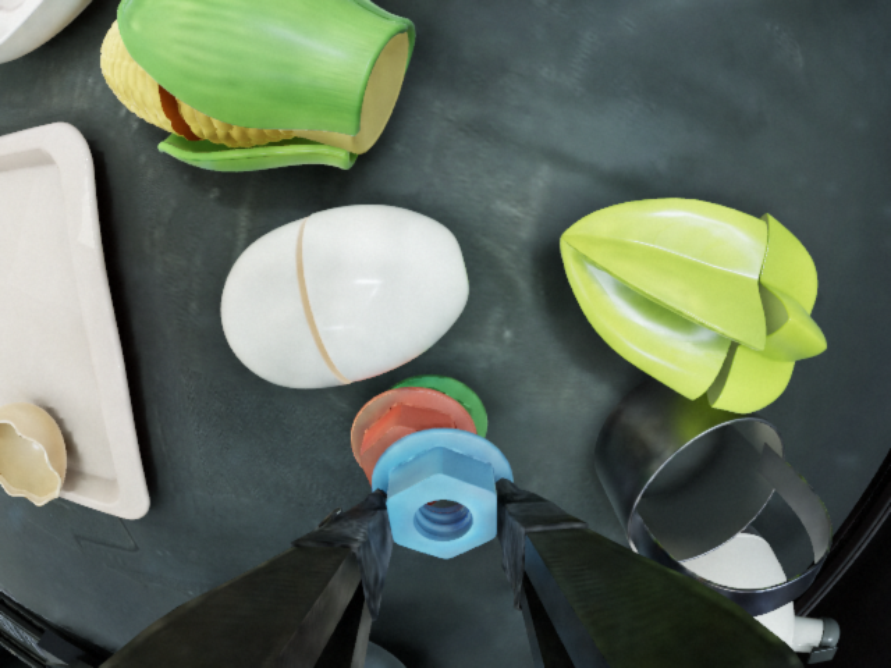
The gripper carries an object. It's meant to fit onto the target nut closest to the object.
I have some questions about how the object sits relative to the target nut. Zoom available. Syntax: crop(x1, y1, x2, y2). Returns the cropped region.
crop(310, 410, 560, 660)
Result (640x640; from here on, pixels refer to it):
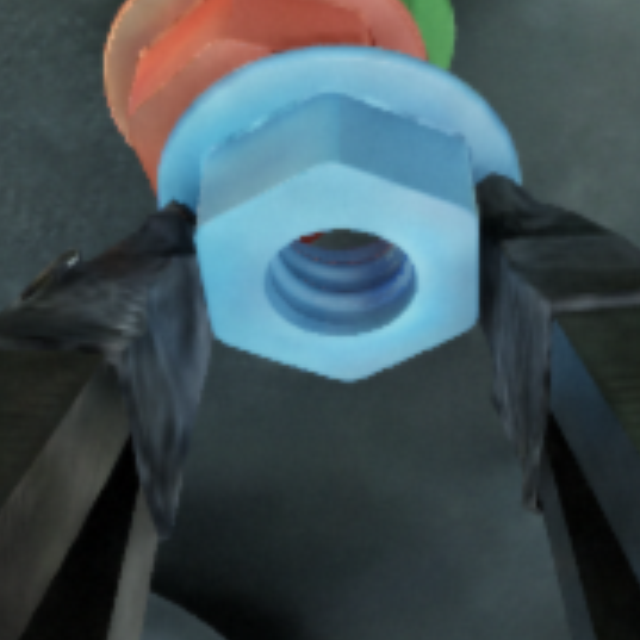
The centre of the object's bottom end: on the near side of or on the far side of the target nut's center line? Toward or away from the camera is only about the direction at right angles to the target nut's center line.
far side
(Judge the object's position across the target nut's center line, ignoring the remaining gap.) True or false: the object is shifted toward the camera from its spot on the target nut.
False
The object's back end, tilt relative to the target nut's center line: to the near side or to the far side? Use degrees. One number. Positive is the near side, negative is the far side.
+1
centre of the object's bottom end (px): [339, 190]
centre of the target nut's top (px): [262, 154]
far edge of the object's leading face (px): [333, 314]
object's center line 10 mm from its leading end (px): [340, 260]
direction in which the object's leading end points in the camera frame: [-0.02, -0.33, 0.94]
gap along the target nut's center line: 2.6 mm
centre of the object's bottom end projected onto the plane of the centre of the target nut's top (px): [338, 173]
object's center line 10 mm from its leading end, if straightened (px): [341, 261]
